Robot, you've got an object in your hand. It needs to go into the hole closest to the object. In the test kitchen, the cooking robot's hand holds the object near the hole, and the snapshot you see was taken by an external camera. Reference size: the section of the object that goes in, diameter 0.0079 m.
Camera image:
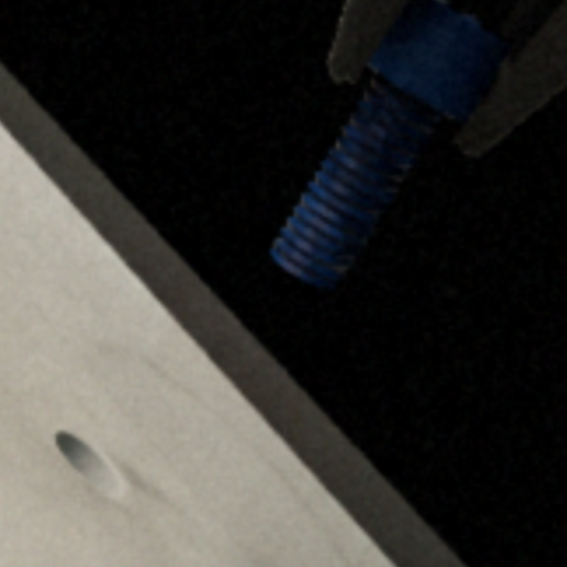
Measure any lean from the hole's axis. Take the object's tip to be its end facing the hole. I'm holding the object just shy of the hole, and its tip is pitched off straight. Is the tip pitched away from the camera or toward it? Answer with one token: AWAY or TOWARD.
AWAY

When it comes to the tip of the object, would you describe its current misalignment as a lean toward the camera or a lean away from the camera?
Away

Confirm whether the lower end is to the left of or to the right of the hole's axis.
right

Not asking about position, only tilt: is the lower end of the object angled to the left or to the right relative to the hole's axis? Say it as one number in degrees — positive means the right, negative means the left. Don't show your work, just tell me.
12

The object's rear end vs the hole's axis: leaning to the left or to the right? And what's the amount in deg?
12° left

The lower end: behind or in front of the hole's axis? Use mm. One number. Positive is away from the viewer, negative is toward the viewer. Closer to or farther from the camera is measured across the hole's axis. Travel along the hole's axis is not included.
1

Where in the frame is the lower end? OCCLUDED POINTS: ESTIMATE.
(303, 269)

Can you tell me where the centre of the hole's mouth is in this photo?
(89, 461)

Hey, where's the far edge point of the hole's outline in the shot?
(98, 452)

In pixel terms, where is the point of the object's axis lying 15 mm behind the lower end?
(385, 136)

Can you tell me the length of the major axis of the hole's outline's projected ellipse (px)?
84

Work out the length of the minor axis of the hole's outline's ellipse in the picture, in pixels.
27

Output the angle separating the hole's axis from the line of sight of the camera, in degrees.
71

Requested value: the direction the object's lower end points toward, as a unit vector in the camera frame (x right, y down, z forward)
[-0.49, 0.76, 0.43]

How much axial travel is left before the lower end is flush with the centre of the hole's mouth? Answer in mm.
30 mm

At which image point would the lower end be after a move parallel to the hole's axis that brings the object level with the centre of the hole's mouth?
(107, 476)

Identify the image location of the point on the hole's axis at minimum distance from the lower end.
(284, 252)
